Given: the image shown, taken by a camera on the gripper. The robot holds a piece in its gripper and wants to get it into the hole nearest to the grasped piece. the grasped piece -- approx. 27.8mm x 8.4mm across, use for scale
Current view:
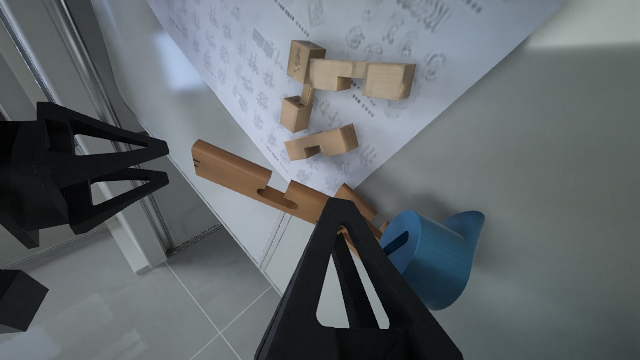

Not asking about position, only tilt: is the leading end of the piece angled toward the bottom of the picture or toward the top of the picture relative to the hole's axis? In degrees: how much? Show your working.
Leading end at [347, 222]
50 mm back along its center line: [269, 188]
If it were straight, that would be at [272, 183]
The difference has a component of 5.6 px toward the bottom of the picture
At about 1.73 px/mm, that's 5.6 / 1.73 = 3.2 mm
Its back end leans asin(3.2 / 50) = 4° that way, so its leading end points toward the top of the picture
So: 4° up

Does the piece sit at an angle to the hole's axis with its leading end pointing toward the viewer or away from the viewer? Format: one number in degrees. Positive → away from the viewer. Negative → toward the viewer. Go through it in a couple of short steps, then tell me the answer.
If it were straight, the piece would be seen about 77° from end-on
It's seen about 73° from end-on
Its back end leans 77 - 73 = 4° toward the viewer, so its leading end points away from the viewer
So: 4

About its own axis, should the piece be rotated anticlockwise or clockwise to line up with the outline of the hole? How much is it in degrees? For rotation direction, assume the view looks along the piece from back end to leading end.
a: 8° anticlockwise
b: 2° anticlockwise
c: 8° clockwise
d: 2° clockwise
a

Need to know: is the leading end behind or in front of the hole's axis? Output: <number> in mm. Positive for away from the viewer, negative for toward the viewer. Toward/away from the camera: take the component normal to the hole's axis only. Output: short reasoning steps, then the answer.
Leading end at [347, 222], hole at [394, 245]
Gap along the axis ≈ 31.9 mm
Pushed straight in, it lands at [393, 246]
Its miss has a component of 0.1 px toward the viewer
Scale that way ≈ 0.75 px/mm
Offset = 0.1 / 0.75 = 0.1 mm
So: -0.1
